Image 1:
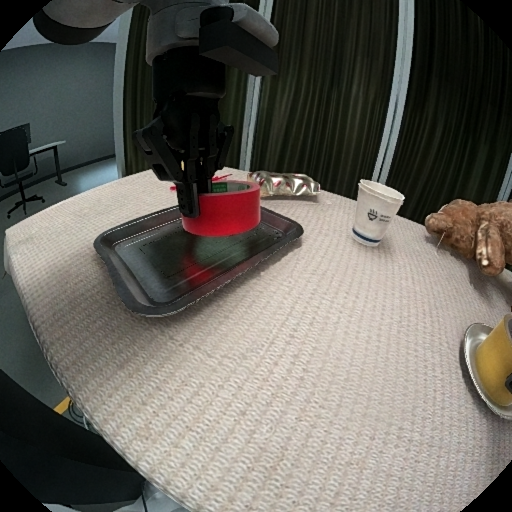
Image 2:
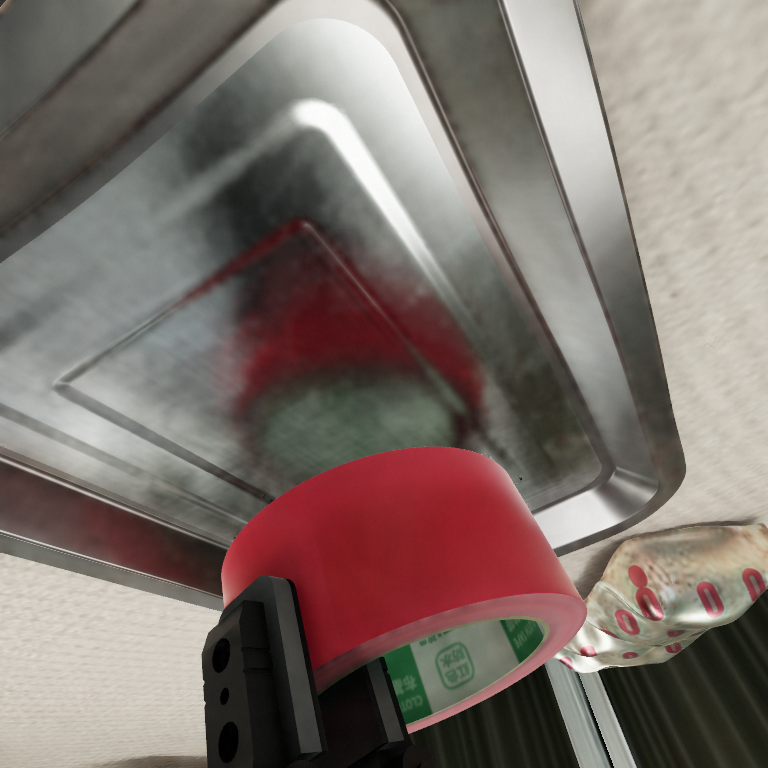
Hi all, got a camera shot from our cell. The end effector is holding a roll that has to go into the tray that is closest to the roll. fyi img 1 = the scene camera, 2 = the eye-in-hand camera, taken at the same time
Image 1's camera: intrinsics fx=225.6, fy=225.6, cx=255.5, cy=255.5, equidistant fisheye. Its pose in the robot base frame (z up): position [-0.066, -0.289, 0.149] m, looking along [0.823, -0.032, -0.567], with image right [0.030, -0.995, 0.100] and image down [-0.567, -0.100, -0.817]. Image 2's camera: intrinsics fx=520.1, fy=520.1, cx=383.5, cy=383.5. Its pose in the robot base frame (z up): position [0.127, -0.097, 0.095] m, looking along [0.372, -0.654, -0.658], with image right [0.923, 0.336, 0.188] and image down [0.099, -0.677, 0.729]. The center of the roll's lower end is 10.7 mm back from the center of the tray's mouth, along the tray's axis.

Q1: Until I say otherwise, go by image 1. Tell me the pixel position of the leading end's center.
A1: (221, 220)
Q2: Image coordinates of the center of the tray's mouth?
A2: (200, 230)
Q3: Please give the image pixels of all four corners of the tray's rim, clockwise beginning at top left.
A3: (97, 237), (224, 194), (303, 228), (151, 315)
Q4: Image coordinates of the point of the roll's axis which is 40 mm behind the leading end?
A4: (219, 190)
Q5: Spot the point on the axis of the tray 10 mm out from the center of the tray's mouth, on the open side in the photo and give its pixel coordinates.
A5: (200, 224)
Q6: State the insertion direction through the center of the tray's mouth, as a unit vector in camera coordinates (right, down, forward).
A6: [-0.10, 0.82, 0.57]
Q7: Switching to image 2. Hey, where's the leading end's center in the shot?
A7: (378, 547)
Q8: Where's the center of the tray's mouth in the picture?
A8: (354, 479)
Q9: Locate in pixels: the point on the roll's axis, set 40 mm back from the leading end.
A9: (419, 671)
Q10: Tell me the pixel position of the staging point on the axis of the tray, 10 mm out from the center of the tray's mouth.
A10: (359, 508)
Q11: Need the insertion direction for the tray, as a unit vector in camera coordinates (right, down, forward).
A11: [-0.19, -0.73, 0.66]
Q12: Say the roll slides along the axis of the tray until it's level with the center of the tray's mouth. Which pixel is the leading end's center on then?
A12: (372, 519)
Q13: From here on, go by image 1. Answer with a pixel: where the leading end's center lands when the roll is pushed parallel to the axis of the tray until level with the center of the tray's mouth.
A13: (221, 227)
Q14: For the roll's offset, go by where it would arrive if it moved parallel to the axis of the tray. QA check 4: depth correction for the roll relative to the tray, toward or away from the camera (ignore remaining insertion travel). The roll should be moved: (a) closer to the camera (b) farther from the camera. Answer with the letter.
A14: a
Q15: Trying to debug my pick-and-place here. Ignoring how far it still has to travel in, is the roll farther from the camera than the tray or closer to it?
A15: Farther
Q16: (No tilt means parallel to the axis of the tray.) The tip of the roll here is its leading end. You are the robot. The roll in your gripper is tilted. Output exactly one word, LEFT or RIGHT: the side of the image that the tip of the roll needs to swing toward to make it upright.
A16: LEFT
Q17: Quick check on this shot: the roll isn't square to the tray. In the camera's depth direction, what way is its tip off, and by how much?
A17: Toward the camera, 6.0°
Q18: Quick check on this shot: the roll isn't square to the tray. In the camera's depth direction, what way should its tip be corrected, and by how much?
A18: Away from the camera, 6.0°
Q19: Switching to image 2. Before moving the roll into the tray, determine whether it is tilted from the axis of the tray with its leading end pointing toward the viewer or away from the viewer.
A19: away
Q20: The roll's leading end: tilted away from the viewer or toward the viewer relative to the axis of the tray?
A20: away
